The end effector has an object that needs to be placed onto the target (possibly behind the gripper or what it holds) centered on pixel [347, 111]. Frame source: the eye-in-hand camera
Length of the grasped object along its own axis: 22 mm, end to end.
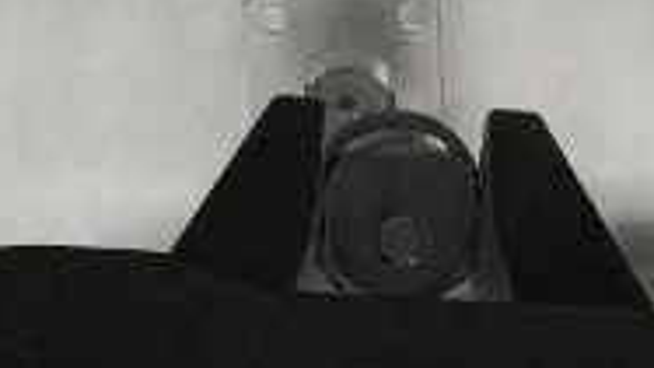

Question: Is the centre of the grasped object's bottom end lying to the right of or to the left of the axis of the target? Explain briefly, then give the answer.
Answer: Leading end at (393, 196), target at (347, 111)
Gap along the axis ≈ 5.3 mm
Pushed straight on, it lands at (391, 184)
Its miss has a component of 44.2 px to the right
Scale that way ≈ 11.89 px/mm
Offset = 44.2 / 11.89 = 3.7 mm
So: right
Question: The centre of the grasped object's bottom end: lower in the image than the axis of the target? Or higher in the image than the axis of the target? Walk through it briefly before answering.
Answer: Leading end at (393, 196), target at (347, 111)
Gap along the axis ≈ 5.3 mm
Pushed straight on, it lands at (391, 184)
Its miss has a component of 73.8 px toward the bottom of the picture
Scale that way ≈ 11.8 px/mm
Offset = 73.8 / 11.8 = 6.3 mm
So: lower
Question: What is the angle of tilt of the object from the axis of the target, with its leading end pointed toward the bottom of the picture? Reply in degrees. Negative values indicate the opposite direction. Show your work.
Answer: Leading end at (393, 196)
20 mm back along its center line: (400, 236)
If it were straight, that would be at (402, 248)
The difference has a component of 11.6 px toward the top of the picture
At about 13.47 px/mm, that's 11.6 / 13.47 = 0.9 mm
Its back end leans asin(0.9 / 20) = 3° that way, so its leading end points toward the bottom of the picture
So: +3
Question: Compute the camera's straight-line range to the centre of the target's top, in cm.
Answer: 20.0 cm
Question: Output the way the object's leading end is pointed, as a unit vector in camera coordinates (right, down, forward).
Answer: [-0.10, 0.00, 0.99]
